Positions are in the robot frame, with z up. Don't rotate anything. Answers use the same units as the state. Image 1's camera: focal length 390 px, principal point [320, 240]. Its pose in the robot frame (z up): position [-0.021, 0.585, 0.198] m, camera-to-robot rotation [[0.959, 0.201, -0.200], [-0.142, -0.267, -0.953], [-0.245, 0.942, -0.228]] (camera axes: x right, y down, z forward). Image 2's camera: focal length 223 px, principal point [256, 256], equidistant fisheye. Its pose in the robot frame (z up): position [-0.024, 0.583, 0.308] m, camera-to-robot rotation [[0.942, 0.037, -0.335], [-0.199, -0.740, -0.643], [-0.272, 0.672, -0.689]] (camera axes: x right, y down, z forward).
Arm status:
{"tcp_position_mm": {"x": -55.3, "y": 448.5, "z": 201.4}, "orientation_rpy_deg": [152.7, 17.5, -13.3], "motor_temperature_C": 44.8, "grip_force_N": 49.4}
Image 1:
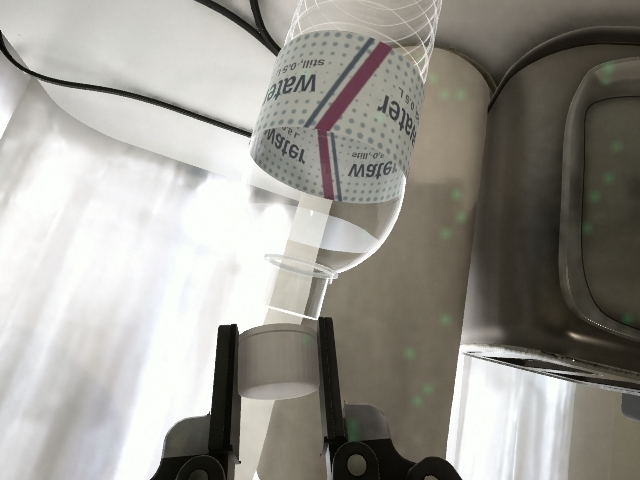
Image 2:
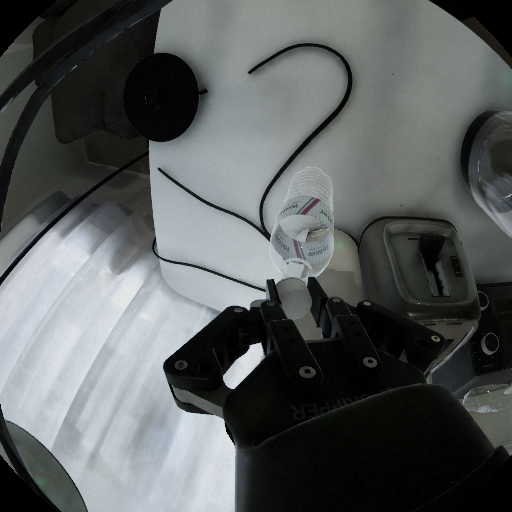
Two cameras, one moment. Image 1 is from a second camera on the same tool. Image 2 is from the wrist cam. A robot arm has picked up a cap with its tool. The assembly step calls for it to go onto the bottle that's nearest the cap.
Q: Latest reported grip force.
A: 49.4 N
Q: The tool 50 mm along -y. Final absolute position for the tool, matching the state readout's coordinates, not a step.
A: {"x": -55.3, "y": 398.5, "z": 201.4}
